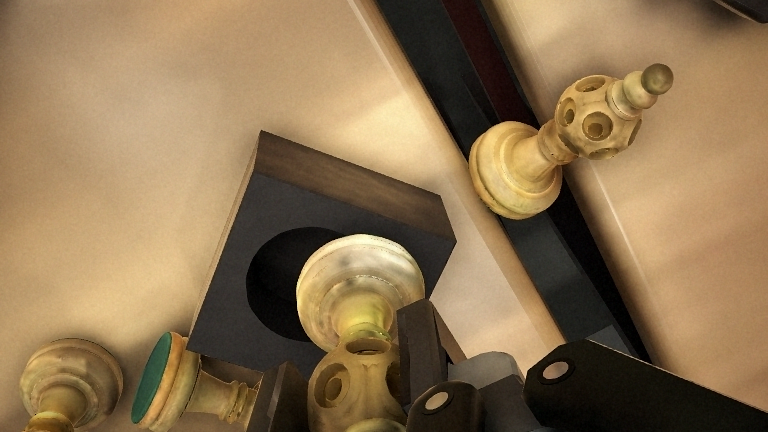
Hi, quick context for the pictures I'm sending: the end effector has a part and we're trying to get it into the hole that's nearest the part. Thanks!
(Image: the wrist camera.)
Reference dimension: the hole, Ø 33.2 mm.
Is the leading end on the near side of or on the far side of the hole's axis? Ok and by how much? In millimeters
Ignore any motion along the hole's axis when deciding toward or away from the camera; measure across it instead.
Near side, 5 mm
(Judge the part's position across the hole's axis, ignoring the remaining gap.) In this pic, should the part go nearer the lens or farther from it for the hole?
Farther
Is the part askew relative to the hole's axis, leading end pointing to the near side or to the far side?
Near side
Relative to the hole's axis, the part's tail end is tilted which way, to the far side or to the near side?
Far side
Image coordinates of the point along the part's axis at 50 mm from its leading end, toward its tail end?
(369, 421)
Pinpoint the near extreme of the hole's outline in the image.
(307, 226)
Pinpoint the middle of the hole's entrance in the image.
(311, 286)
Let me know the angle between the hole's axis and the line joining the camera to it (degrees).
28°
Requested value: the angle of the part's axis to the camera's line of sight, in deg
30°
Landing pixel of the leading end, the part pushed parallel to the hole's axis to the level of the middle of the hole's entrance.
(358, 266)
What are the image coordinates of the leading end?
(360, 289)
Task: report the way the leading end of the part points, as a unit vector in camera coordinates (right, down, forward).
[-0.06, -0.42, 0.91]
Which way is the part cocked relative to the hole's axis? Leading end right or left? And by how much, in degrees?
Right, 1°
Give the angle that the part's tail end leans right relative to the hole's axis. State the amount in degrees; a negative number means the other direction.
-1
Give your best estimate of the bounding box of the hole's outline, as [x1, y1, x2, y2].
[245, 226, 375, 342]
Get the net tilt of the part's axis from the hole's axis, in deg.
2°
